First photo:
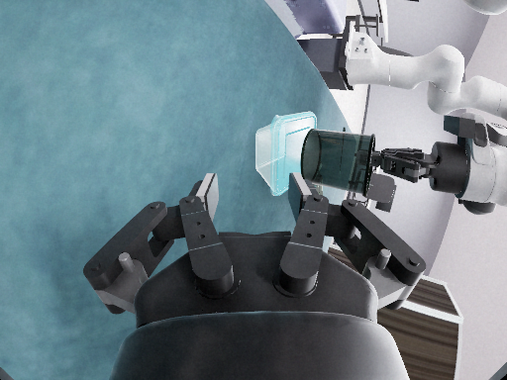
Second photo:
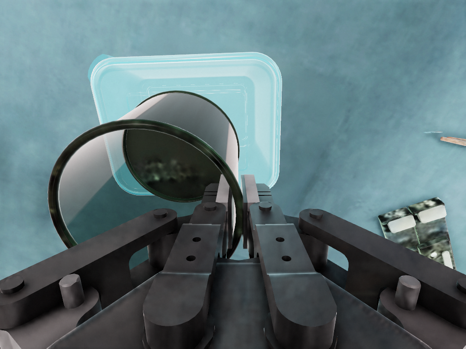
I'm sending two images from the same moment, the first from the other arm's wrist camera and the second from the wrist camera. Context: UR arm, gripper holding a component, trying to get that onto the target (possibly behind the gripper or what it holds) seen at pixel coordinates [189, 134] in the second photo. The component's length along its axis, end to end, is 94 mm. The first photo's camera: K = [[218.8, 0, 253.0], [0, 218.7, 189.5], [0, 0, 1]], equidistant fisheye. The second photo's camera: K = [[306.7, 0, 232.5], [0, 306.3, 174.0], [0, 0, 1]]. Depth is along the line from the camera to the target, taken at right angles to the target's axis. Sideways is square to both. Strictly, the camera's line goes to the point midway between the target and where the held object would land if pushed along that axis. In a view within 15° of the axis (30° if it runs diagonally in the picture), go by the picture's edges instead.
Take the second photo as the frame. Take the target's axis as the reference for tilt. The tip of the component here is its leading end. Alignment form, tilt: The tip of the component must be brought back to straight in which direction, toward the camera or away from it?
The tip must be brought back 4° toward the camera.
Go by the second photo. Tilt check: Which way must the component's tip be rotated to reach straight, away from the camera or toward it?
The tip must be rotated 4° toward the camera.
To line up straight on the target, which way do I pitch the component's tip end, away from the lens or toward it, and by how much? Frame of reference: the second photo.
Toward the lens, 4°
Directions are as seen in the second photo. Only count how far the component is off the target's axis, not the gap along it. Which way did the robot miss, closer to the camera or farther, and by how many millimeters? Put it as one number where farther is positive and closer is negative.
+4.5 mm
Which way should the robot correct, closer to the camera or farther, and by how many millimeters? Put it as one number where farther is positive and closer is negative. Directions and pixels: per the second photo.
-4.5 mm
